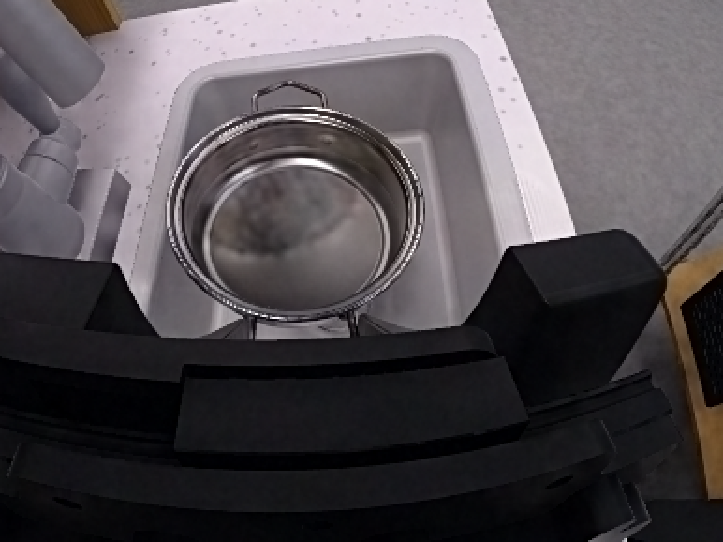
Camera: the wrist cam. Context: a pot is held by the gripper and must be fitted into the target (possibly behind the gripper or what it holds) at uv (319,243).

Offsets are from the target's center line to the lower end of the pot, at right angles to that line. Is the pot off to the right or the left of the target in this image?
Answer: The left
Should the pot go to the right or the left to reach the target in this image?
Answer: The right
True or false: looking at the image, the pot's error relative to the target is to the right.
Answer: False
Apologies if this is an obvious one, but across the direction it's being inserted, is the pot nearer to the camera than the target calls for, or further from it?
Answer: further
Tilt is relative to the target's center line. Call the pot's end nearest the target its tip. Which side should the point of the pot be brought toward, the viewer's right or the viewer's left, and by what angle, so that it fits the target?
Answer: The viewer's right, 10.5°
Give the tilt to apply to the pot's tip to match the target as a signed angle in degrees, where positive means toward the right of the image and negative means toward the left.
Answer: +10.5°
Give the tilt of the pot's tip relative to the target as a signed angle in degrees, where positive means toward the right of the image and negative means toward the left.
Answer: -10.5°
